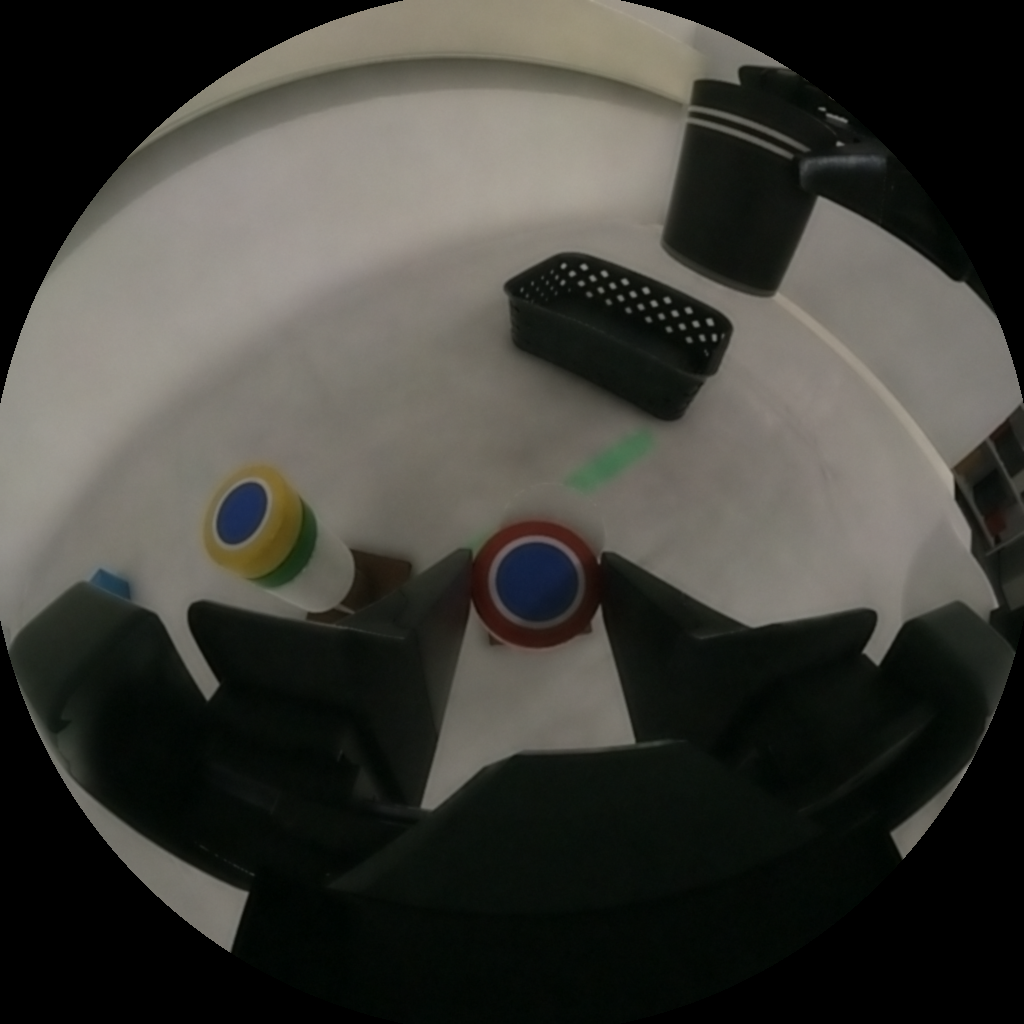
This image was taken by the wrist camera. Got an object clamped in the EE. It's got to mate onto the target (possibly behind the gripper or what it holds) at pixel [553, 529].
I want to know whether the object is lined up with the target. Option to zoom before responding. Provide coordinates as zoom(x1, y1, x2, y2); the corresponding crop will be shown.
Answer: zoom(330, 470, 700, 840)
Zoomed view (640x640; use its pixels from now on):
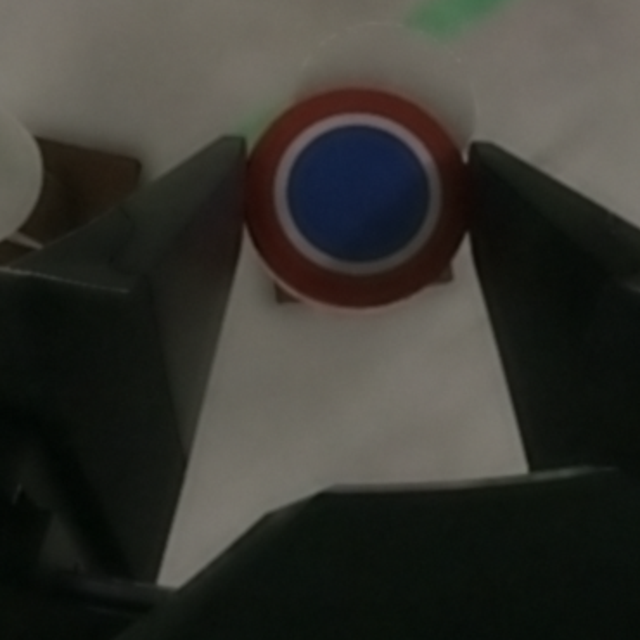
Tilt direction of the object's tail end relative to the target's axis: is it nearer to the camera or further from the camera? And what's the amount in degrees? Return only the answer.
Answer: Nearer, 0.1°
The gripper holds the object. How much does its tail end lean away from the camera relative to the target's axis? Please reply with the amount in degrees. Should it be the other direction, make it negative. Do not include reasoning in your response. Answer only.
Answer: -0.1
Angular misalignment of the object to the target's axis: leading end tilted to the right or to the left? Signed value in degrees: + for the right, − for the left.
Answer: -0.4
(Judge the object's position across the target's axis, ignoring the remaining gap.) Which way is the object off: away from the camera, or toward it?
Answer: toward
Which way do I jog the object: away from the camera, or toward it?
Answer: away
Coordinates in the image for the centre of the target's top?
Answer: [386, 102]
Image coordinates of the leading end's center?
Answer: [352, 209]
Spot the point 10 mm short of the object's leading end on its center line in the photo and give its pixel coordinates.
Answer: [357, 195]
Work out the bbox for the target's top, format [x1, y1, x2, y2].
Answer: [291, 20, 480, 194]
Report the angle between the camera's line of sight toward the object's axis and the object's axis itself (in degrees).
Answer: 14.6°
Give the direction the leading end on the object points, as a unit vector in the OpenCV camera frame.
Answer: [-0.02, 0.44, 0.90]
